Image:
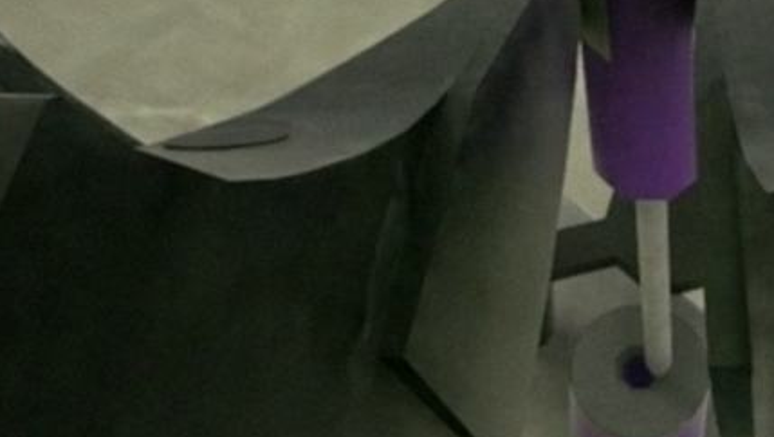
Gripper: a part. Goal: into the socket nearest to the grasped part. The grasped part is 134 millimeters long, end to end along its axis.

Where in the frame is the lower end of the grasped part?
(658, 370)

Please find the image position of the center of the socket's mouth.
(640, 368)

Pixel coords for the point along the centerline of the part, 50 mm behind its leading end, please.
(652, 228)

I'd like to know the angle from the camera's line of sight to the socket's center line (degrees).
28°

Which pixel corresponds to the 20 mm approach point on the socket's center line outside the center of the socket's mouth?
(642, 312)

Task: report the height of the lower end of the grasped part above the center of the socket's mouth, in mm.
2.4 mm

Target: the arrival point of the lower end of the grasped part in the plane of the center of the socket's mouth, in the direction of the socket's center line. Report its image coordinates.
(658, 376)

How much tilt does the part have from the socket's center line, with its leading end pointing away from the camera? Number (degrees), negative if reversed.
3

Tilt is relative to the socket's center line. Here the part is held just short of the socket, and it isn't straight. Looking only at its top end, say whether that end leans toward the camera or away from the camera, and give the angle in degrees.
Toward the camera, 3°

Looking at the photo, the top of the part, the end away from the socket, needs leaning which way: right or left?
right

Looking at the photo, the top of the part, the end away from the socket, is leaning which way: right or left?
left

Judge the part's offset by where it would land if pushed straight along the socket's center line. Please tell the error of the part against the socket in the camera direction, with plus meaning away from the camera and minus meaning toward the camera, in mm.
-1.5 mm

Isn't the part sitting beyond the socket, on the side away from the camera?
No
